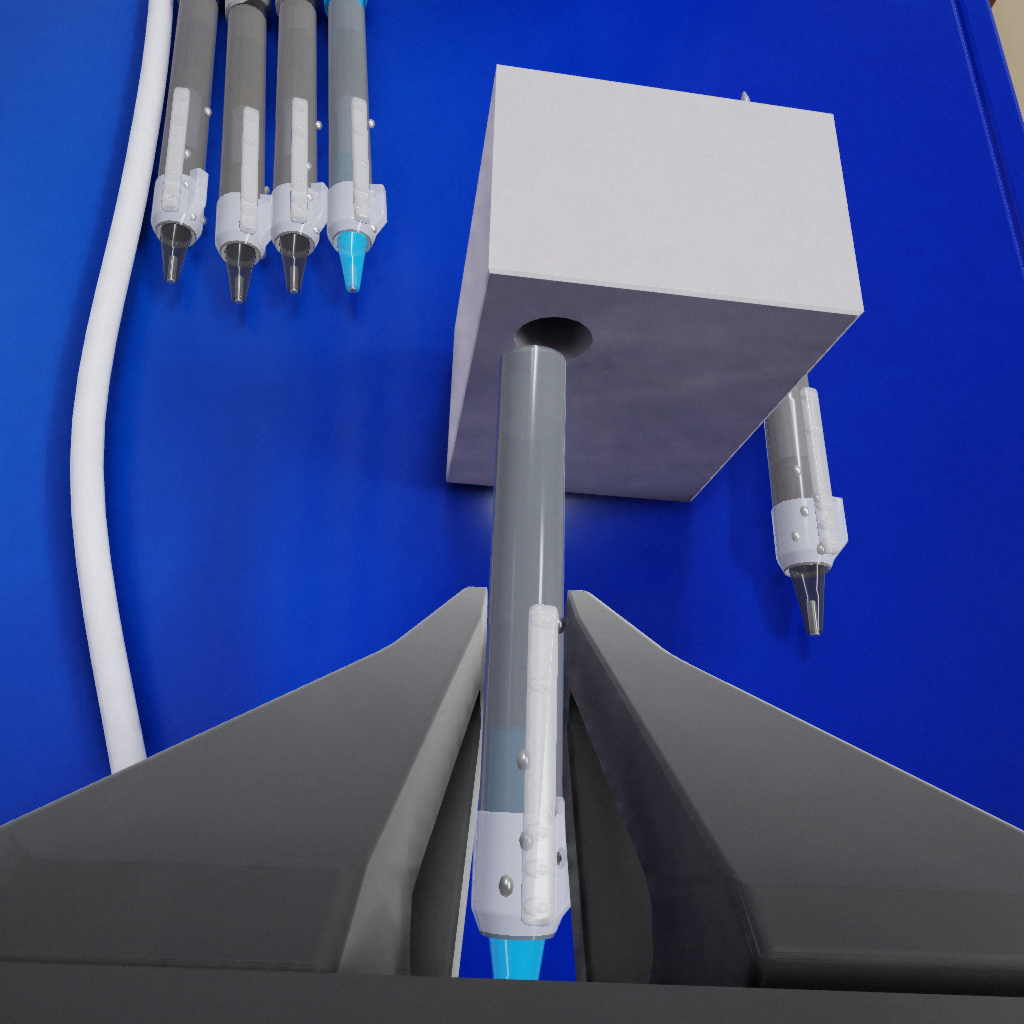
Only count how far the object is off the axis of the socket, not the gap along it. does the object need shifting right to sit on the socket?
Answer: yes
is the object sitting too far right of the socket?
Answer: no
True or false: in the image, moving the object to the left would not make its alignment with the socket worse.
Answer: False
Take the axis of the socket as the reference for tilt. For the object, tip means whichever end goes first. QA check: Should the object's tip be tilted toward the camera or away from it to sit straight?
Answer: The tip should be tilted 4° away from the camera.
